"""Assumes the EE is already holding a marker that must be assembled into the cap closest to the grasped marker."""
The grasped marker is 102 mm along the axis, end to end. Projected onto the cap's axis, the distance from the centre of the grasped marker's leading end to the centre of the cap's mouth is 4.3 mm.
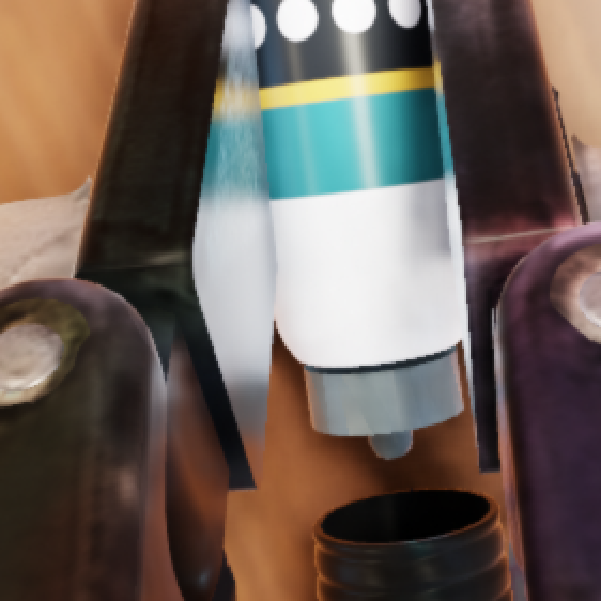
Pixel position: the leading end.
(393, 458)

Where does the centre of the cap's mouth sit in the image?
(405, 514)

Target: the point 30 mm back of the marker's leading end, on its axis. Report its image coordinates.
(346, 99)

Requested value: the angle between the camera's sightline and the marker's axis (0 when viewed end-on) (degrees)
75 degrees

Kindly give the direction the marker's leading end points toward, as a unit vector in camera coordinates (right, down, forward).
[0.13, 0.99, 0.11]

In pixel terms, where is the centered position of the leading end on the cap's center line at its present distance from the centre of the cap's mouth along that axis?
(398, 463)

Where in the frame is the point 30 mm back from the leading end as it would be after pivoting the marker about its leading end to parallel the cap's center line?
(348, 98)

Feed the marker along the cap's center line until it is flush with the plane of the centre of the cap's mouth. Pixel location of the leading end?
(399, 509)

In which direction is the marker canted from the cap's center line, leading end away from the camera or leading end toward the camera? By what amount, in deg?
Away, 1 degree

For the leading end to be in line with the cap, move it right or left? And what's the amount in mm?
Right, 0.4 mm

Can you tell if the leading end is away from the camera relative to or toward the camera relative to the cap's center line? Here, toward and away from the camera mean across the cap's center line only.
Away

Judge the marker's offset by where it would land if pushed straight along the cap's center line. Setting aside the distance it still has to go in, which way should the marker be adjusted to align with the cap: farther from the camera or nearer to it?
Nearer

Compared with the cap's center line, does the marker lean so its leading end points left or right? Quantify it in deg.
0 degrees
